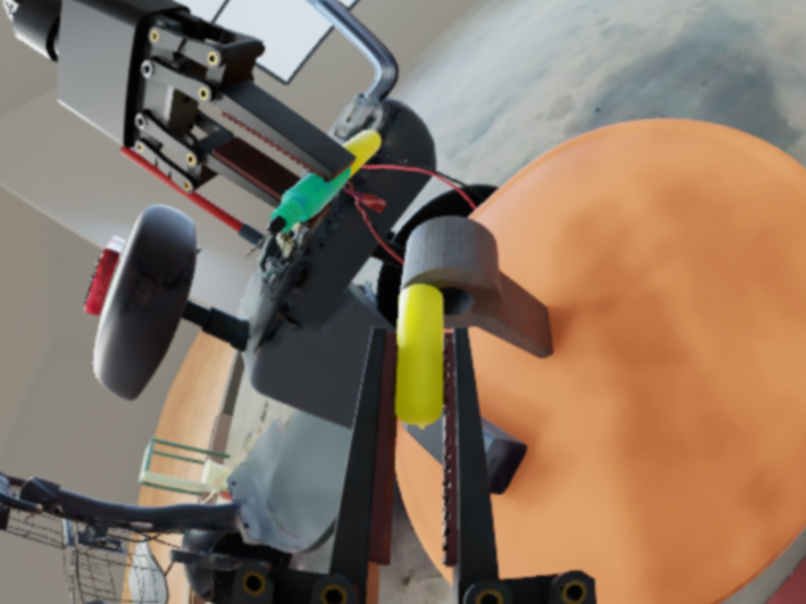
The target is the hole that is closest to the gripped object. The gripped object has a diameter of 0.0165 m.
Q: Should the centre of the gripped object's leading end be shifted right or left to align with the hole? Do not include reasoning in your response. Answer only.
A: Right
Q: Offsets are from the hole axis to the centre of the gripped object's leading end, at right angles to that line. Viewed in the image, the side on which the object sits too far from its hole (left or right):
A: Left
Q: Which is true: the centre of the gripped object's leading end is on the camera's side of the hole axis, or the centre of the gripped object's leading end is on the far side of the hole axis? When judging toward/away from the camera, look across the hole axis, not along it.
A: Camera's side
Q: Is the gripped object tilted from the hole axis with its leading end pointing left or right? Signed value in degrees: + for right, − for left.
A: -3
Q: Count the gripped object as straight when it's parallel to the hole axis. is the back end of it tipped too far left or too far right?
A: right
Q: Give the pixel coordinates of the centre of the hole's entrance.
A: [450, 301]
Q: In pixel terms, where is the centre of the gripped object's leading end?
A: [421, 297]
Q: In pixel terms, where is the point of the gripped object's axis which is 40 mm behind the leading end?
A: [418, 395]
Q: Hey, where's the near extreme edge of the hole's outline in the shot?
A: [452, 287]
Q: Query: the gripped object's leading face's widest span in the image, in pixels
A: 43 px
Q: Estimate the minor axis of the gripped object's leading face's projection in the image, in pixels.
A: 27 px
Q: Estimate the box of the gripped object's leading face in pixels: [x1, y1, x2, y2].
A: [399, 283, 442, 309]
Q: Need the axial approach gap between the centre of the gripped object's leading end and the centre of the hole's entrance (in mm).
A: 3.2 mm
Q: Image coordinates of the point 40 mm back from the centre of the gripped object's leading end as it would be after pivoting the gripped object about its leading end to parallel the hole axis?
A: [411, 394]
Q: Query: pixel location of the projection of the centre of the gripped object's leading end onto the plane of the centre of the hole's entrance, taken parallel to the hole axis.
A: [421, 290]
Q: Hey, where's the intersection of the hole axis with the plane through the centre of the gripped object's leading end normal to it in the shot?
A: [450, 308]
